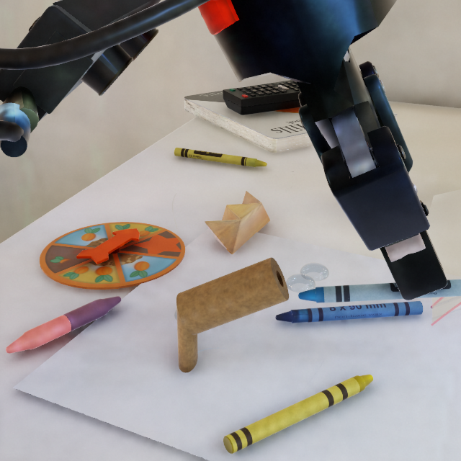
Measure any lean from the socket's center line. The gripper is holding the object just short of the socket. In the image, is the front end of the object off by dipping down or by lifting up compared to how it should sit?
up
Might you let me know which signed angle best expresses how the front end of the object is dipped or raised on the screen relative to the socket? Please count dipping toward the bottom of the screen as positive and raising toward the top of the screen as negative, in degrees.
-17°
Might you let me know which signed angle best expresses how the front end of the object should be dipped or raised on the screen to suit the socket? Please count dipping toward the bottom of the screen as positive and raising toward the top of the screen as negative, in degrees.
+17°
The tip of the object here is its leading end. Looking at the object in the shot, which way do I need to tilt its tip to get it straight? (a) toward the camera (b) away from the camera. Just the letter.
b
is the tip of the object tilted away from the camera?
no
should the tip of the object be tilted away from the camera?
yes
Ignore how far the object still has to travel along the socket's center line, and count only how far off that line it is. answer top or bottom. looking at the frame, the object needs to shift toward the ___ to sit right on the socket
top
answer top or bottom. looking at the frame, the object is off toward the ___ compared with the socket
bottom
